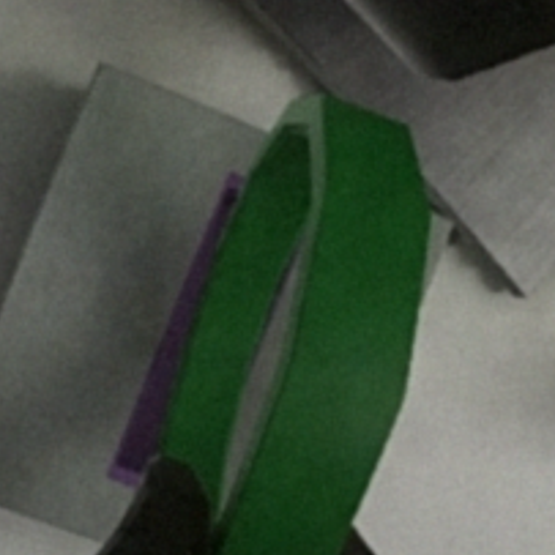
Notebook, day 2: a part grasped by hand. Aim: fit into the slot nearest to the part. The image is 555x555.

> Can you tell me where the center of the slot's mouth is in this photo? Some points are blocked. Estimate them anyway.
(211, 343)
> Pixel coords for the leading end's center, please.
(230, 308)
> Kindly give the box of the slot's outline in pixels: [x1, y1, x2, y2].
[115, 186, 306, 493]
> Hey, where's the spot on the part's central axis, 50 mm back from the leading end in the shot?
(274, 397)
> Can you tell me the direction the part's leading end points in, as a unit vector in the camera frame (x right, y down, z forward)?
[-0.04, -0.24, 0.97]
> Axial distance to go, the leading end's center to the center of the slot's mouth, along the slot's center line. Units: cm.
Unclear when looking along the axis: probably 0 to 1.7 cm. A side view would settle it.
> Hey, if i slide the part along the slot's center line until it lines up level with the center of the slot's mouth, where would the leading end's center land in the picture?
(215, 302)
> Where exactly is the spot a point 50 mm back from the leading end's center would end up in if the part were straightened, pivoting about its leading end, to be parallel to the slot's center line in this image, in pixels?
(312, 342)
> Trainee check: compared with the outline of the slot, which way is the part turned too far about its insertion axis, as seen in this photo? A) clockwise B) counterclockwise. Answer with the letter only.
B
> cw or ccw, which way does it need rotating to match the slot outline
cw
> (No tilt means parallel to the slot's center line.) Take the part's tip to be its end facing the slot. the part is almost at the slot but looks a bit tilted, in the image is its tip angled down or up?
its tip is angled up.
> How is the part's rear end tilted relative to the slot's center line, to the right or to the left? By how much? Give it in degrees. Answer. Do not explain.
Left, 5°
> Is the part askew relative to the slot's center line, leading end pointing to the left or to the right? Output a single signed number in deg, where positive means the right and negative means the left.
5
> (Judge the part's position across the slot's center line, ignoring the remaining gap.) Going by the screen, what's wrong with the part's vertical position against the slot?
It's high
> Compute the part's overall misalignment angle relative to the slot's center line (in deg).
9°
